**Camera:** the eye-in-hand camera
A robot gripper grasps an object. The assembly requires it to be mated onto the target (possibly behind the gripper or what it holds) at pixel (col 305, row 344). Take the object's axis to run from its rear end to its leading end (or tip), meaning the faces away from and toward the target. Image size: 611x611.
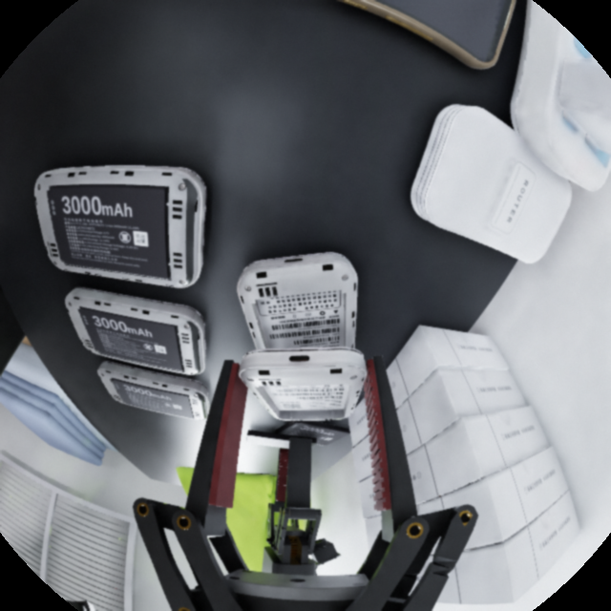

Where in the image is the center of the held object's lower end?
[307, 383]

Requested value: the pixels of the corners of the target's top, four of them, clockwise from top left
[236, 279], [353, 266], [349, 384], [274, 391]

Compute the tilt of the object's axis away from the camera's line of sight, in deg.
70

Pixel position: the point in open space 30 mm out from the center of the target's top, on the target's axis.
[308, 386]

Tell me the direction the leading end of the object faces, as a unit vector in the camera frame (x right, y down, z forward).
[0.00, -0.80, 0.60]

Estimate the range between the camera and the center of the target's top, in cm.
15.9 cm

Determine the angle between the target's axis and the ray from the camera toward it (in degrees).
49

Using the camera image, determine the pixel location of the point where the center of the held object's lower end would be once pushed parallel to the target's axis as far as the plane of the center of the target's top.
[306, 366]

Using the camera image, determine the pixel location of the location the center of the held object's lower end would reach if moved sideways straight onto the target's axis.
[306, 361]

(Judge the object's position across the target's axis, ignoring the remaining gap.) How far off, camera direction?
23.4 mm too far from the camera.

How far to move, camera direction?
23.4 mm toward the camera.

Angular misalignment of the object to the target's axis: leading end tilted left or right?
right

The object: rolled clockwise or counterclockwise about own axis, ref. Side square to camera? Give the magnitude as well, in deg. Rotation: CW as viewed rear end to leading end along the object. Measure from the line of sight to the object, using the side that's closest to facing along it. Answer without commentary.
4 degrees counterclockwise

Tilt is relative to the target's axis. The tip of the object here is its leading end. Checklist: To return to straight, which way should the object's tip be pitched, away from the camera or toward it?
The tip should be pitched 13° away from the camera.

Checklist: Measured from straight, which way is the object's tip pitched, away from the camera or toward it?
The tip is pitched 13° toward the camera.
